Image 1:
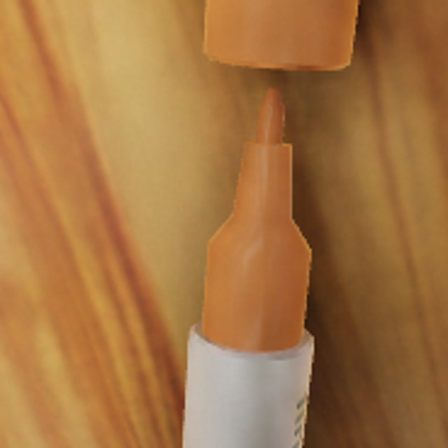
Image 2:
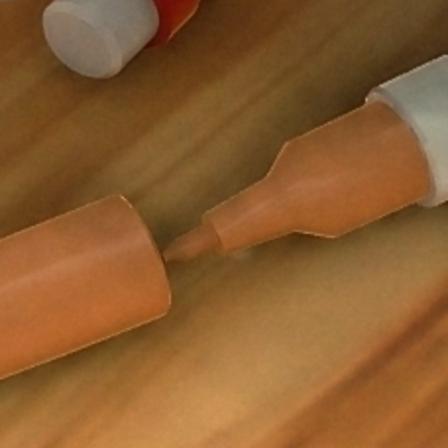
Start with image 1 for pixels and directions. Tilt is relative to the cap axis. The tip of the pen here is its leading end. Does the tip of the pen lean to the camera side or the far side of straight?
It leans to the far side, by 6°.

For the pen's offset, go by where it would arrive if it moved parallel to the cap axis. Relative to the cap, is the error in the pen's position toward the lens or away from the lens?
Away from the lens
